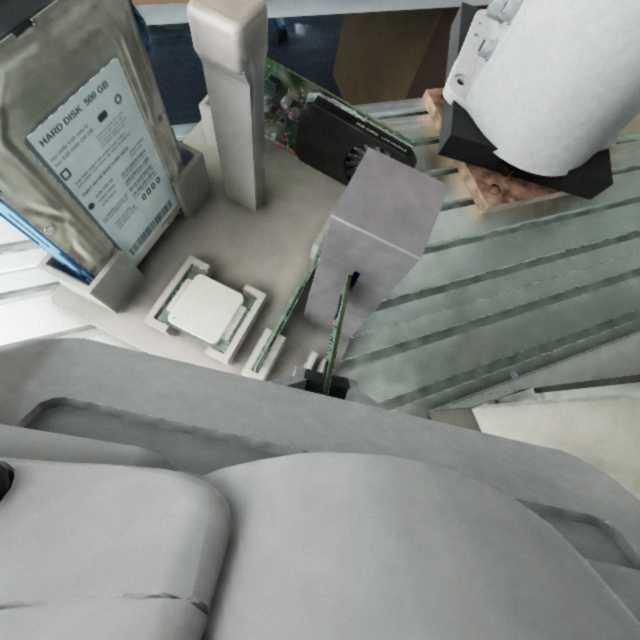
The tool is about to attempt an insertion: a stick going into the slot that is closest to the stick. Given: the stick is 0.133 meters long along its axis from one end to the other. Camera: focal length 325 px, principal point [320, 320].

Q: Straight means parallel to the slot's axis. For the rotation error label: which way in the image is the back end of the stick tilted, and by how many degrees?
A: Right, 13°
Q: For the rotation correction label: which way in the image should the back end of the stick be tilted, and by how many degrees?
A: Left, 13°
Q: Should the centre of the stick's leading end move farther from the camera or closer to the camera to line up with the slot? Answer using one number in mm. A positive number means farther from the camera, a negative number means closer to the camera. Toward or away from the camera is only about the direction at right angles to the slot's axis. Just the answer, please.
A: -3.0
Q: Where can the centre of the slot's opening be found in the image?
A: [349, 285]
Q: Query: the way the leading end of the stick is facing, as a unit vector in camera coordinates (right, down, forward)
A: [0.21, -0.92, 0.34]
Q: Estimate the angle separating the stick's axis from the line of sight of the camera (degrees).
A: 64
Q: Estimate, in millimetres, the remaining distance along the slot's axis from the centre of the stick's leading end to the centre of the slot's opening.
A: 1.0 mm
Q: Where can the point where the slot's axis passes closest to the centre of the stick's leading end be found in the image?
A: [349, 286]
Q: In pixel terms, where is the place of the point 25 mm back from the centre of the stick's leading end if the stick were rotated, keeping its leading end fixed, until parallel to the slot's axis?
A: [325, 326]
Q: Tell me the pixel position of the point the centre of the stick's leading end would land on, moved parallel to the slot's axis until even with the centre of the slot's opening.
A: [345, 285]
